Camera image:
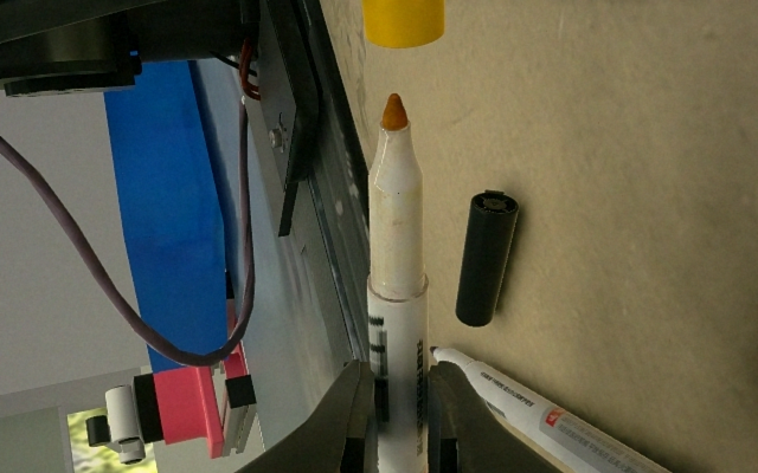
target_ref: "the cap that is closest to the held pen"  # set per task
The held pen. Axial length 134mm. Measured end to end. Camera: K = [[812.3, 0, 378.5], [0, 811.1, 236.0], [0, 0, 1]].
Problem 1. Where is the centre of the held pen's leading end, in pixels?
[394, 94]

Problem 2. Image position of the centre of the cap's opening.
[405, 32]

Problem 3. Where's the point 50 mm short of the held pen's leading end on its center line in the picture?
[399, 351]

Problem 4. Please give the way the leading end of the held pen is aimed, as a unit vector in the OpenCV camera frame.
[-0.03, -0.78, -0.63]

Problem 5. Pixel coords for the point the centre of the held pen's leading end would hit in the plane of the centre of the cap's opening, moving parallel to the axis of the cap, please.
[391, 52]

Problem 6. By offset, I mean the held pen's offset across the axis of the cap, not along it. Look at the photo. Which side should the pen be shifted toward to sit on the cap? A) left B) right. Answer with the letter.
B

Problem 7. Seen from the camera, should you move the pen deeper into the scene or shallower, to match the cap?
Deeper

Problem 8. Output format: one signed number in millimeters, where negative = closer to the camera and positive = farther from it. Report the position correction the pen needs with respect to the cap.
6

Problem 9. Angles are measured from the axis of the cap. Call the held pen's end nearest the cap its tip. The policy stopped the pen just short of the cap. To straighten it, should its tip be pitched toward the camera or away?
Its tip should be pitched away from the camera.

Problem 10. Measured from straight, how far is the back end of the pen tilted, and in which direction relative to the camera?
3°, away from the camera

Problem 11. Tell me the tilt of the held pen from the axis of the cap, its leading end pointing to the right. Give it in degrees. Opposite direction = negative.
+3
